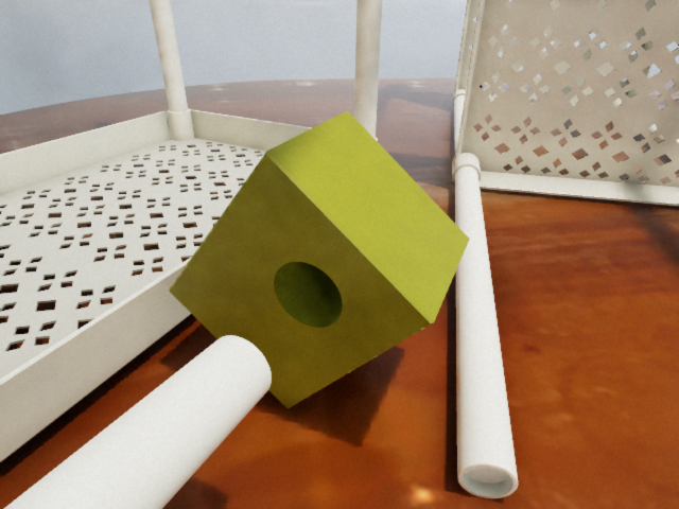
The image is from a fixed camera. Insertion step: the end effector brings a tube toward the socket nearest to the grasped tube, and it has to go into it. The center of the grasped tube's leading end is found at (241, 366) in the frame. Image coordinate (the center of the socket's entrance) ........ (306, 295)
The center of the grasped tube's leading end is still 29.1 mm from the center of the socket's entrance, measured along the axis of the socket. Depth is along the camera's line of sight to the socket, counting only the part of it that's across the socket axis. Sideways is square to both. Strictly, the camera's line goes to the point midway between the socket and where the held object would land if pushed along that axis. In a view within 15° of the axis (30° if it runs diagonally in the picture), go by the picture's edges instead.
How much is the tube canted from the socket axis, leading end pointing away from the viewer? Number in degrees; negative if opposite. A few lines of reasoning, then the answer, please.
If it were straight, the tube would be seen about 58° from end-on
It's seen about 51° from end-on
Its back end leans 58 - 51 = 7° toward the viewer, so its leading end points away from the viewer
Answer: 7

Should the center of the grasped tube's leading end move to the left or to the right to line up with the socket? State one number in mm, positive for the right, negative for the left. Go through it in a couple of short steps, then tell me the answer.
Leading end at (241, 366), socket at (306, 295)
Gap along the axis ≈ 29.1 mm
Pushed straight in, it lands at (305, 295)
Its miss has a component of 1.4 px to the left
Scale that way ≈ 3.69 px/mm
Offset = 1.4 / 3.69 = 0.4 mm
Answer: 0.4

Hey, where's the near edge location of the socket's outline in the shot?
(326, 274)

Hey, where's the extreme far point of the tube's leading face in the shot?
(226, 383)

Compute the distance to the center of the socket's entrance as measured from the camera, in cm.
11.8 cm

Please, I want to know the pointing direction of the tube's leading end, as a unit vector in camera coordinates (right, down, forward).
[0.40, -0.34, 0.85]

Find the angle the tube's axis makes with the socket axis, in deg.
8 degrees
